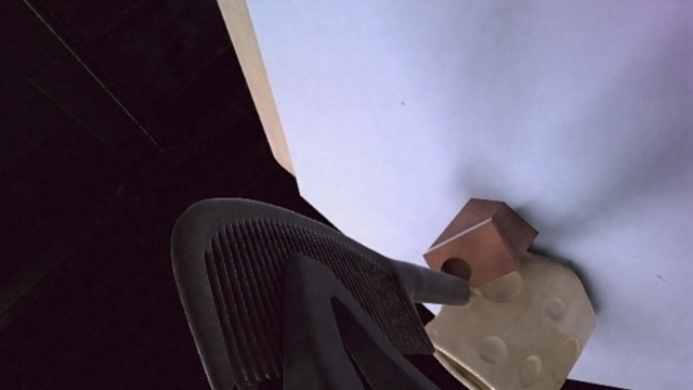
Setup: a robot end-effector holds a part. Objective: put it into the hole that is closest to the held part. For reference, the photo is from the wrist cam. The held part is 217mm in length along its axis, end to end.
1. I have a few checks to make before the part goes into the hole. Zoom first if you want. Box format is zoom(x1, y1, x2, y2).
zoom(370, 210, 520, 360)
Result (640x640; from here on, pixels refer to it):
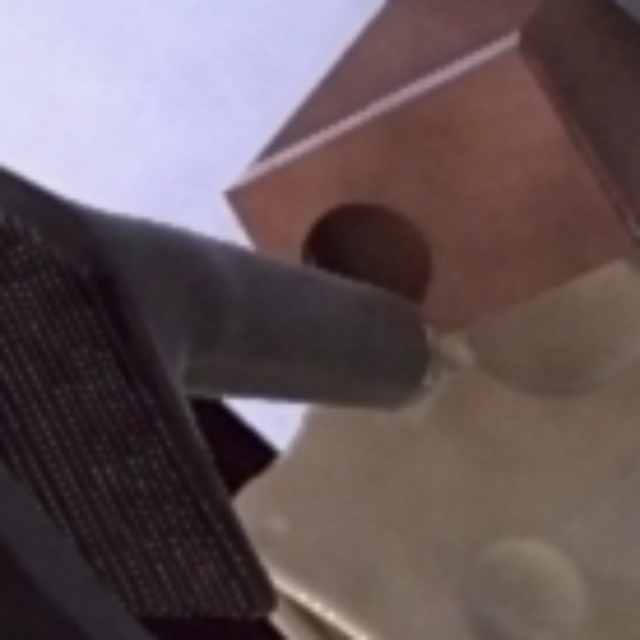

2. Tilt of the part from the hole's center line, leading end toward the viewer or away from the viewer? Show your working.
Leading end at (385, 352)
50 mm back along its center line: (270, 333)
If it were straight, that would be at (350, 459)
The difference has a component of 73.7 px toward the viewer
At about 7.28 px/mm, that's 73.7 / 7.28 = 10.1 mm
Its tail end leans asin(10.1 / 50) = 12° that way, so its leading end points away from the viewer
So: Away

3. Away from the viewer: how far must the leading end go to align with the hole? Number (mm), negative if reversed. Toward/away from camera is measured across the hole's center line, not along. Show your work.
Leading end at (385, 352), hole at (366, 263)
Gap along the axis ≈ 13.3 mm
Pushed straight in, it lands at (392, 330)
Its miss has a component of 50.8 px away from the viewer
Scale that way ≈ 5.81 px/mm
Offset = 50.8 / 5.81 = 8.7 mm
So: -8.7

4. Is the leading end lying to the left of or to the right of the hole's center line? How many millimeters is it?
7.5 mm right

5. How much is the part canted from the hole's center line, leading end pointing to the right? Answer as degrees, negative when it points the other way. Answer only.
+17

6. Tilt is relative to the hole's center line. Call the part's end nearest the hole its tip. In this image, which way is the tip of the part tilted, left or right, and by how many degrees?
Right, 17 degrees
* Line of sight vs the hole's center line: 14 degrees
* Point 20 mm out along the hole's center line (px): (353, 292)
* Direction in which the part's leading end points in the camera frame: [0.55, 0.26, 0.79]
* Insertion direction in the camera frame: [0.38, -0.03, 0.93]
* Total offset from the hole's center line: 11.6 mm
